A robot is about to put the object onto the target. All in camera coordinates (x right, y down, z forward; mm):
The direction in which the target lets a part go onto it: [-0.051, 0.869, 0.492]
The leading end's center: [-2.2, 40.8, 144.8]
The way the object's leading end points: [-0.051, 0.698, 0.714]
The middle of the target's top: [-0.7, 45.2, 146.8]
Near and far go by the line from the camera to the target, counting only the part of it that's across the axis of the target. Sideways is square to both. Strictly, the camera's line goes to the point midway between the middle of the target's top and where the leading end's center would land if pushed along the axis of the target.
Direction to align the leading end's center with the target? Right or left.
right
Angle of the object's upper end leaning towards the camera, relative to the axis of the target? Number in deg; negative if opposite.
16
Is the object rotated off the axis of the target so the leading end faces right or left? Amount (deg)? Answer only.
left, 1°
